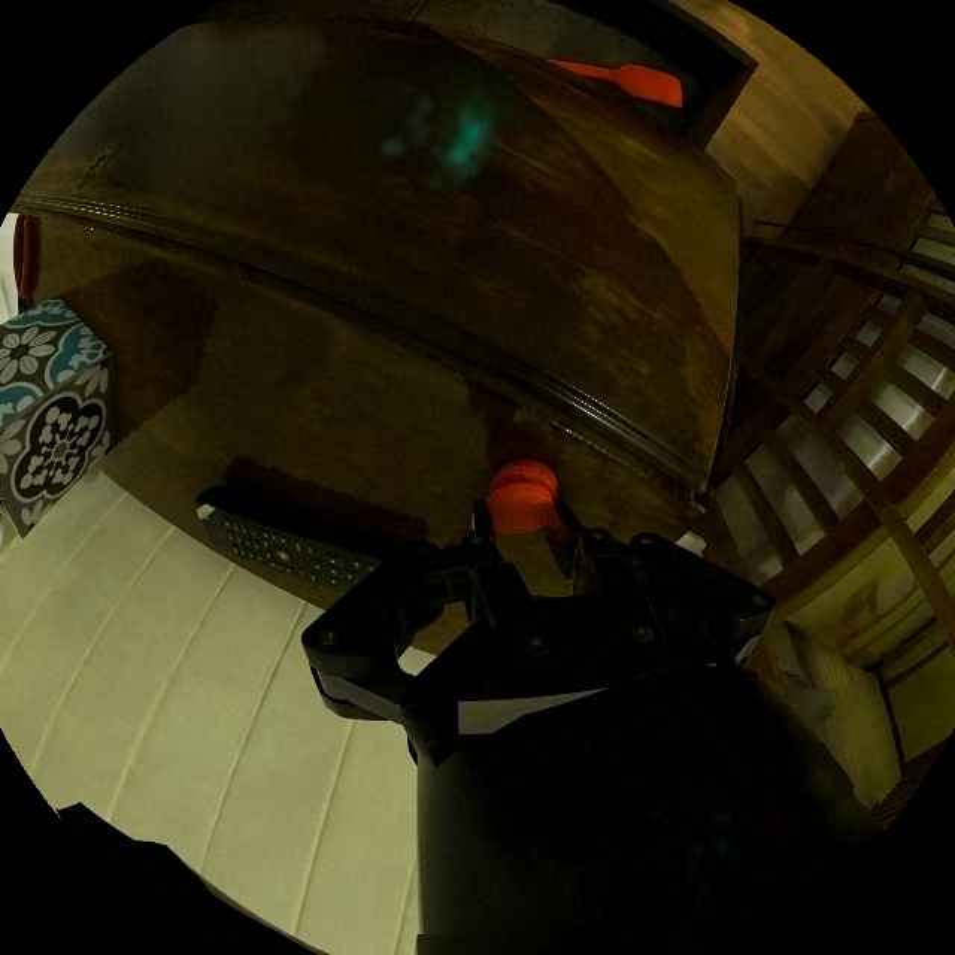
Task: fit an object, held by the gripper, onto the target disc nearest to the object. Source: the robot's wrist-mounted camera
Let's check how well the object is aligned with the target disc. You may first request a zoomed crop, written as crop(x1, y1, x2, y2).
crop(420, 400, 570, 550)
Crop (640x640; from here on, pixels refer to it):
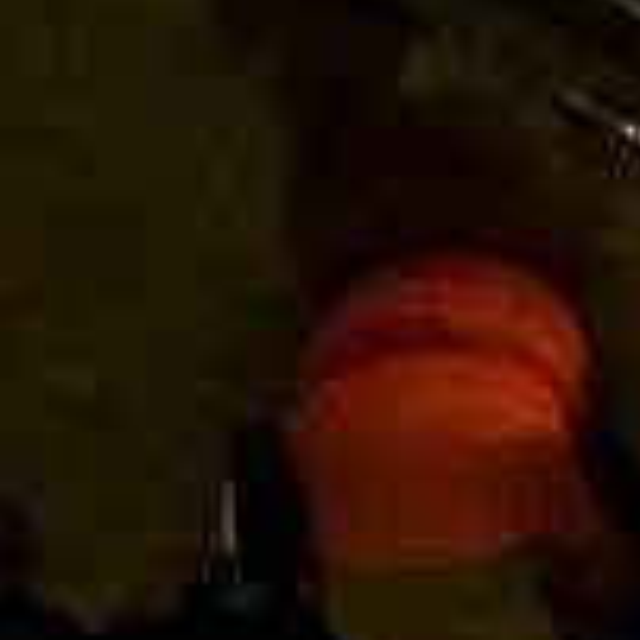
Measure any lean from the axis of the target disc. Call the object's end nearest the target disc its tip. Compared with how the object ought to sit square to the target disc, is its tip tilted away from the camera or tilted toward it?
Toward it
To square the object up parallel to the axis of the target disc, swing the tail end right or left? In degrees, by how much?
9° left
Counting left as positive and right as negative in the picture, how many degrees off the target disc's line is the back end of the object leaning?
-9°
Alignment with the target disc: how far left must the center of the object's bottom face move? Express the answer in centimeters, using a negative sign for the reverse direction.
-0.2
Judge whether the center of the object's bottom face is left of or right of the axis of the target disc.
left
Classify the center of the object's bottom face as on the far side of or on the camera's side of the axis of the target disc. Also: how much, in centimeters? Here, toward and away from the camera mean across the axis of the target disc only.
0.4 cm to the camera's side
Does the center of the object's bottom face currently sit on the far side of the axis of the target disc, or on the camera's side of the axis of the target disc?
camera's side
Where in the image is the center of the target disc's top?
[435, 423]
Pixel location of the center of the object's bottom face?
[420, 439]
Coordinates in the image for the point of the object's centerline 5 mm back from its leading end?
[425, 477]
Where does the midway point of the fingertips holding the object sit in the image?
[415, 501]
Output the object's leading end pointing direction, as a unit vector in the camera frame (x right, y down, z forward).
[-0.04, -0.77, 0.64]
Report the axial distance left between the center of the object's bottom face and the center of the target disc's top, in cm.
0.7
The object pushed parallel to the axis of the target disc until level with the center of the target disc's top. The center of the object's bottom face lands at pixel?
[423, 396]
